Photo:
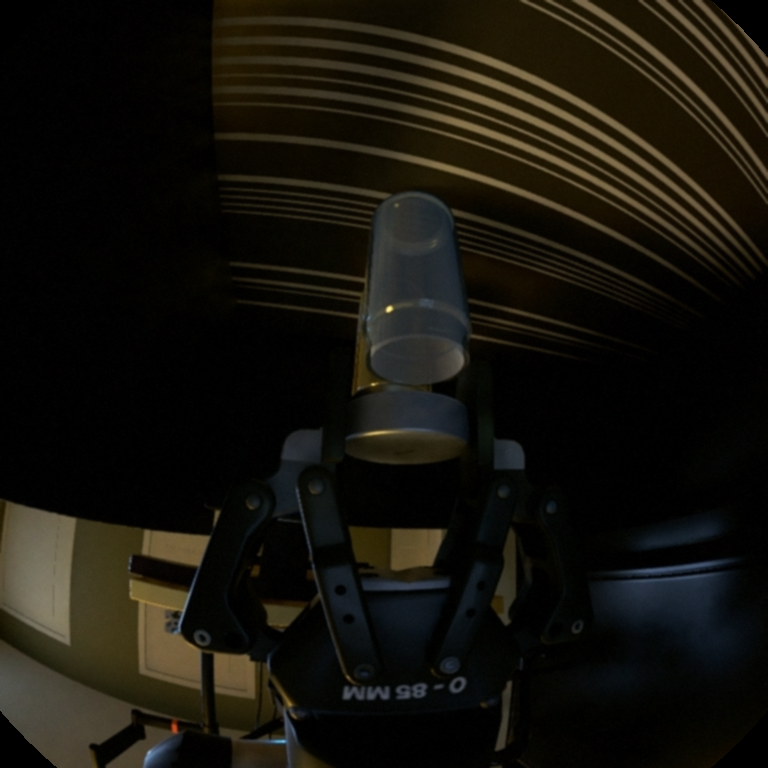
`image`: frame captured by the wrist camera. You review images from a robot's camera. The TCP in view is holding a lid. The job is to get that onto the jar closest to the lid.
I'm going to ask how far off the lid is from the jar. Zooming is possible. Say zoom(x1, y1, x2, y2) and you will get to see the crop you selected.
zoom(270, 270, 530, 530)
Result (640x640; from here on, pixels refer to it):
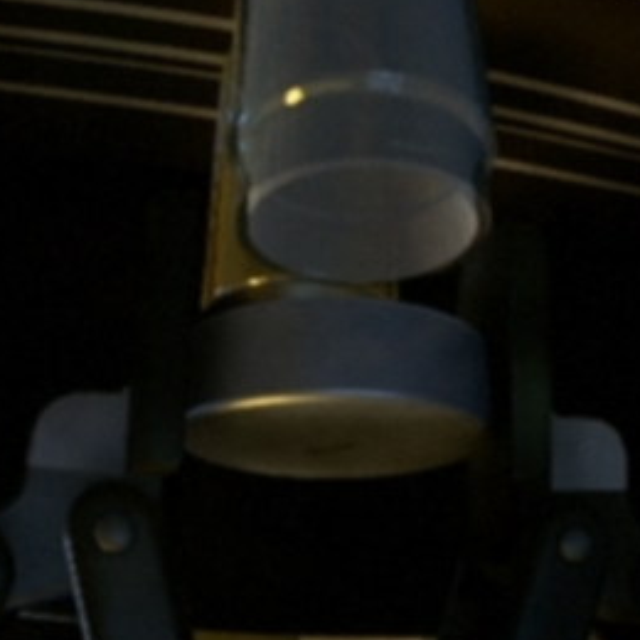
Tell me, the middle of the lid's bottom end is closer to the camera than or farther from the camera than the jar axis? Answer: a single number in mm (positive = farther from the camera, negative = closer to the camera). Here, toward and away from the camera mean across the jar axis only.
+2
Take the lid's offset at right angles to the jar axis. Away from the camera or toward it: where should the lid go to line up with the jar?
Toward it
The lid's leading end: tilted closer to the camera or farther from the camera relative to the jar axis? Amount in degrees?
1° closer
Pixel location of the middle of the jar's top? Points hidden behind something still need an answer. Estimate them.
(361, 168)
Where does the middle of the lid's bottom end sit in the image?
(332, 358)
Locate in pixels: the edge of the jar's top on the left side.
(228, 170)
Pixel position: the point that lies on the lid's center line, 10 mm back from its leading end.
(331, 425)
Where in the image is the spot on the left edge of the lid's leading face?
(179, 357)
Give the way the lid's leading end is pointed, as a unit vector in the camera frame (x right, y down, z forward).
[0.03, -0.91, 0.42]
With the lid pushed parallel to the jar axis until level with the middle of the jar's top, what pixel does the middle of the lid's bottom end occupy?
(333, 177)
